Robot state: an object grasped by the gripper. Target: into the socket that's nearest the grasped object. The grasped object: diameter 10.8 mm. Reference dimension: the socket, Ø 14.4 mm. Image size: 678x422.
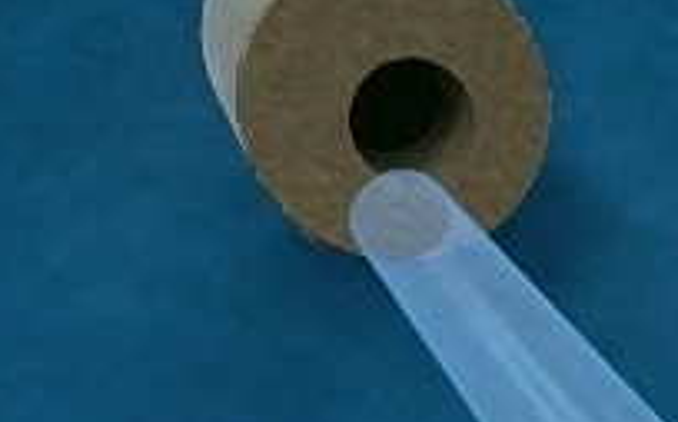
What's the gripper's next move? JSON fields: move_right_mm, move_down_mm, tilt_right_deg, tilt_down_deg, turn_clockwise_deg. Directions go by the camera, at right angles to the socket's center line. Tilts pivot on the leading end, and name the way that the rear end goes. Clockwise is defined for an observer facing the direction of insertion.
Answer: {"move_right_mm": 6.1, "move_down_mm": -6.1, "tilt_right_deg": -2, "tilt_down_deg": -3, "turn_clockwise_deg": 0}
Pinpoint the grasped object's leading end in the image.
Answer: x=402, y=217
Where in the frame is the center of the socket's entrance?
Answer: x=415, y=124
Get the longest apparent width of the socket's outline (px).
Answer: 129 px
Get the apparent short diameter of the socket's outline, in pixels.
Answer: 124 px
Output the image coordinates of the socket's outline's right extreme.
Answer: x=474, y=111
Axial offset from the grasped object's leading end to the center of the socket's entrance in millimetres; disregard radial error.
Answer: 9 mm
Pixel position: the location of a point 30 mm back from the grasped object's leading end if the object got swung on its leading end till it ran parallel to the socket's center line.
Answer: x=520, y=369
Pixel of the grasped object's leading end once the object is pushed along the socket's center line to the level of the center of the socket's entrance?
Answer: x=377, y=186
